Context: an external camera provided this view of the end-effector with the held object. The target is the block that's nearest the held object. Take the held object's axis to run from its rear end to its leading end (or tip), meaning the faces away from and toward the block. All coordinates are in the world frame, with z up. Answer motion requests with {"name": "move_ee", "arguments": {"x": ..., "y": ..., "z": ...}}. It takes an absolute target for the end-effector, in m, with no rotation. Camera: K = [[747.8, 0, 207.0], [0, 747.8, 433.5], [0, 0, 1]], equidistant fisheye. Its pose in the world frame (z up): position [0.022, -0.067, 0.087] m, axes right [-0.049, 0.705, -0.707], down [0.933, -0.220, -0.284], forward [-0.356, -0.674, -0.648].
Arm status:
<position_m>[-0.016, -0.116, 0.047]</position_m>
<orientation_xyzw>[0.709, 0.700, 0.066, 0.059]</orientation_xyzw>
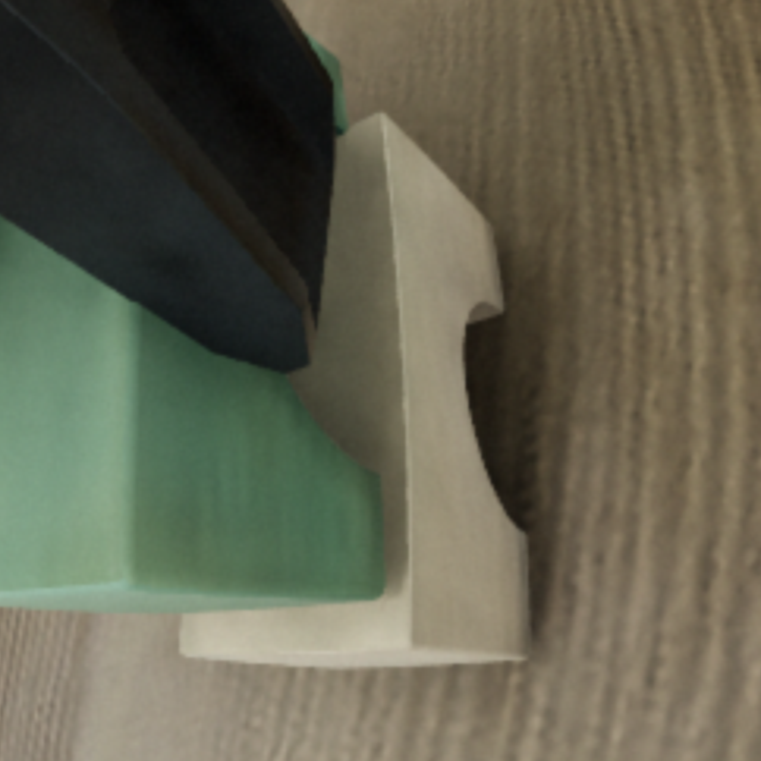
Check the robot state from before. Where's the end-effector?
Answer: [-0.016, -0.116, 0.047]
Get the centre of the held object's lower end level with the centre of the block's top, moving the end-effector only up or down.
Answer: {"name": "move_ee", "arguments": {"x": -0.016, "y": -0.116, "z": 0.043}}
